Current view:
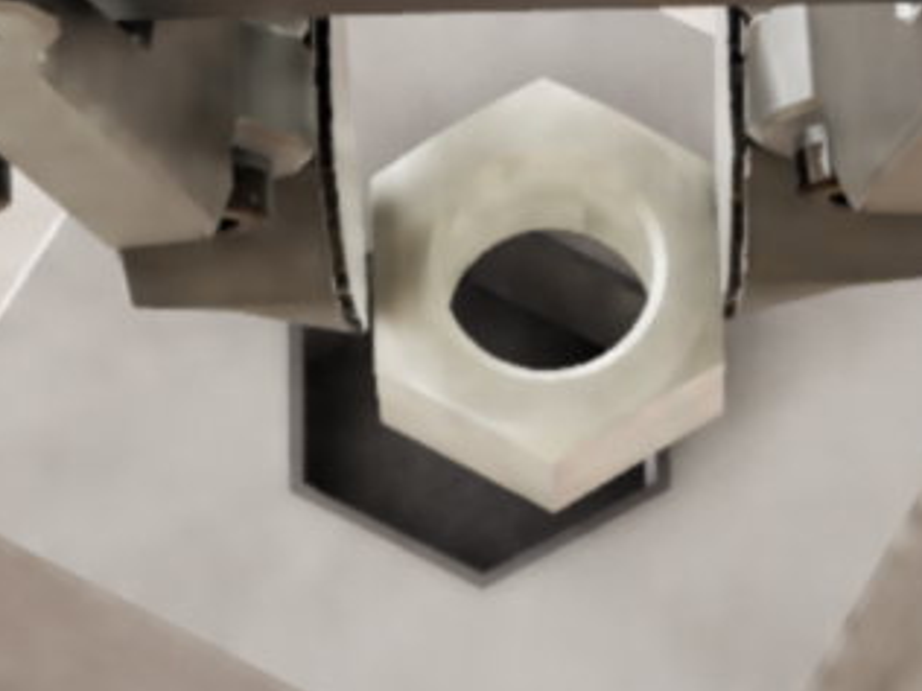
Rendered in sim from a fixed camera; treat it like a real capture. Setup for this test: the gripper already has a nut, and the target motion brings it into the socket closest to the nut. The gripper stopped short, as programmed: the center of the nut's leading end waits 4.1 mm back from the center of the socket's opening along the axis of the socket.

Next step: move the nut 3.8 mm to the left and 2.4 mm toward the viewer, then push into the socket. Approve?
Not yet. Tilt the nut's rear end 2.4° to the right and 12.8° away from the viewer, pivoting on its leading end. Then make that move, and push it straight in.
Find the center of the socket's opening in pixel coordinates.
x=478, y=391
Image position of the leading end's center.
x=550, y=328
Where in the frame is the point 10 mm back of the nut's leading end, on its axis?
x=548, y=283
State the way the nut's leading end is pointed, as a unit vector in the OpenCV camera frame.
[-0.02, 0.29, 0.96]
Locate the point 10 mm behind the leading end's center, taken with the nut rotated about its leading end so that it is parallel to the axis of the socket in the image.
x=559, y=247
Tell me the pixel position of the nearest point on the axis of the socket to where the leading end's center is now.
x=481, y=359
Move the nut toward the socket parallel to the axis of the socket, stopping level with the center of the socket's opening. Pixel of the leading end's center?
x=546, y=361
